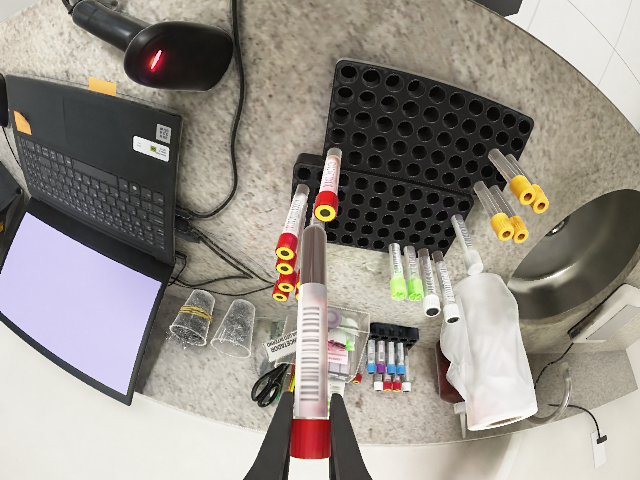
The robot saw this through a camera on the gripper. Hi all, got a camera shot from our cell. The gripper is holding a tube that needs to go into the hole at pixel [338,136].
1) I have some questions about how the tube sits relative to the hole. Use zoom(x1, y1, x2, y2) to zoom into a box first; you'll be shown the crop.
zoom(210, 70, 470, 330)
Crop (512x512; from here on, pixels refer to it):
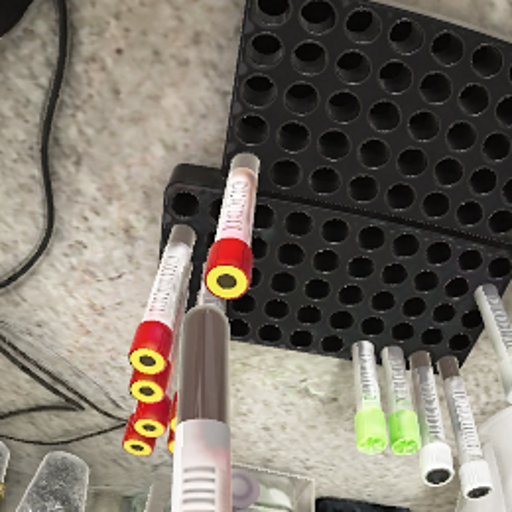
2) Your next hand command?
Tilt the tube's back end 7 deg left and 10 deg closer to the camera, pivoting on its leading end. Shift the tube 5.0 mm right and 5.1 mm closer to the camera. Then guide it straight in.
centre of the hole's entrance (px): (252, 130)
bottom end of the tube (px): (205, 309)
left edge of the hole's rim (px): (236, 127)
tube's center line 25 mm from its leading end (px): (203, 392)
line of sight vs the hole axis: 22 deg
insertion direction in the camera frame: [0.11, -0.68, 0.72]
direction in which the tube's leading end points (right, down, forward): [0.01, -0.81, 0.59]
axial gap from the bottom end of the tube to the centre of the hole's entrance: 114.3 mm
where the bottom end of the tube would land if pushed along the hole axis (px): (238, 138)
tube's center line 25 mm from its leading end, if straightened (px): (192, 380)
